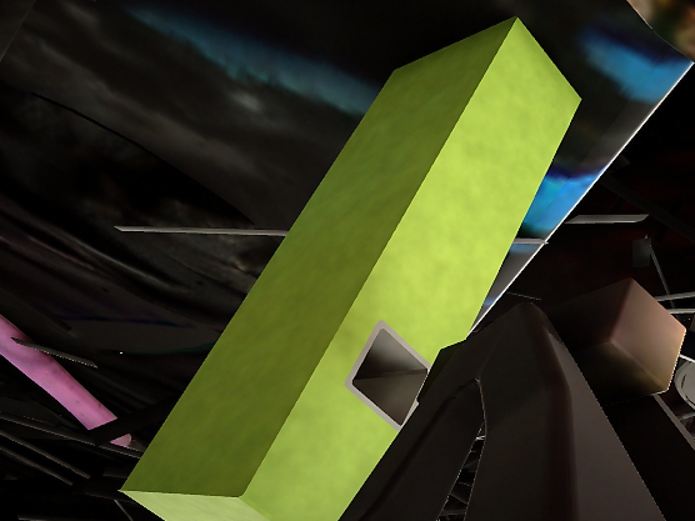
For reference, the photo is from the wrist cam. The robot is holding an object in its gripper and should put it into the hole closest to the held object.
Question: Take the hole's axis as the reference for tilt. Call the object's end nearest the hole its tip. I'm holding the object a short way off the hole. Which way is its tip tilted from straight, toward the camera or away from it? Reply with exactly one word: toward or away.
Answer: away
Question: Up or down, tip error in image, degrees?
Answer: Down 8°
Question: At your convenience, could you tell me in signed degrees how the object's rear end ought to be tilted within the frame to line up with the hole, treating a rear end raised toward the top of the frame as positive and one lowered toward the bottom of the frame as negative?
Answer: -8°
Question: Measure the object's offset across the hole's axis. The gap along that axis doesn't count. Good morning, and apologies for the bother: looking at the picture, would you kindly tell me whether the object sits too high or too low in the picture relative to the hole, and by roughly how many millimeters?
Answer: Too low, by 4 mm
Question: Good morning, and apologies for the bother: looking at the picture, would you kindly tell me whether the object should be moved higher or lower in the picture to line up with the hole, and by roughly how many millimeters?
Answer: Higher, by 4 mm
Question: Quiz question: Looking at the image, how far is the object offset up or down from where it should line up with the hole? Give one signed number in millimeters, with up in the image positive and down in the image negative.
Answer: -4 mm
